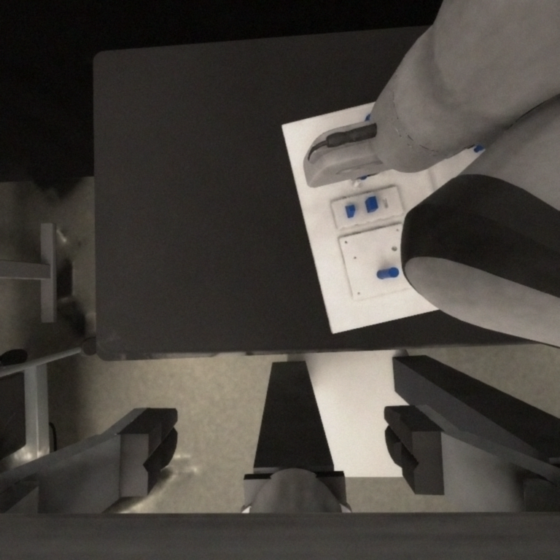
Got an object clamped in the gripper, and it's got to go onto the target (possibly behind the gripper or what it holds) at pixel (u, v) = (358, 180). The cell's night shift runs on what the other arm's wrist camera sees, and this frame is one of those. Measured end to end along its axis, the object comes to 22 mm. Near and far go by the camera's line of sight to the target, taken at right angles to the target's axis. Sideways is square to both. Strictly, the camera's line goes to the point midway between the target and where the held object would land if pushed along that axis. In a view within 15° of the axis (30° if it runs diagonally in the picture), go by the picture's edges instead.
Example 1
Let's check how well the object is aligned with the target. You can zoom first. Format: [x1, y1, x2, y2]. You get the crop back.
[310, 110, 410, 210]
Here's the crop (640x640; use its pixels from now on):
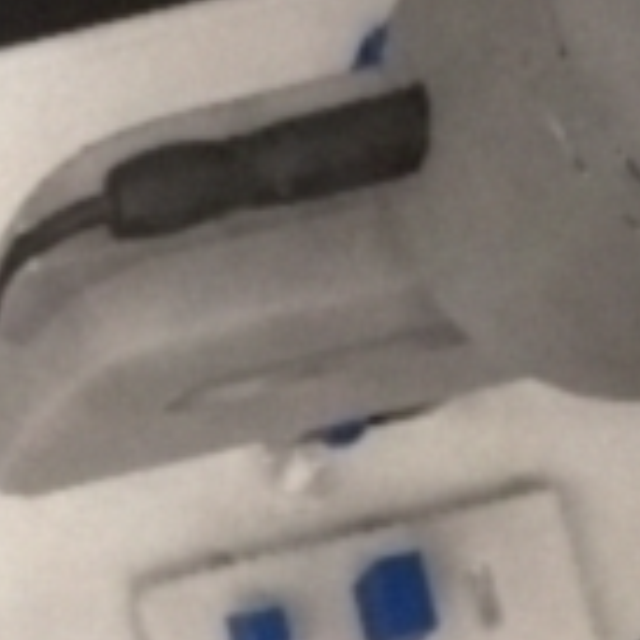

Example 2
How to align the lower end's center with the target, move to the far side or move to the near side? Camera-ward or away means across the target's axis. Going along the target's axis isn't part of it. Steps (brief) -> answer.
Lower end at (337, 424), target at (312, 451)
Gap along the axis ≈ 21.7 mm
Pushed straight on, it lands at (307, 468)
Its miss has a component of 17.4 px to the near side
Scale that way ≈ 3.74 px/mm
Offset = 17.4 / 3.74 = 4.7 mm
So: far side

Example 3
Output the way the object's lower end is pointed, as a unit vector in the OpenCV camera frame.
[0.06, 0.19, 0.98]

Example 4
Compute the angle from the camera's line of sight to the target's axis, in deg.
32 deg
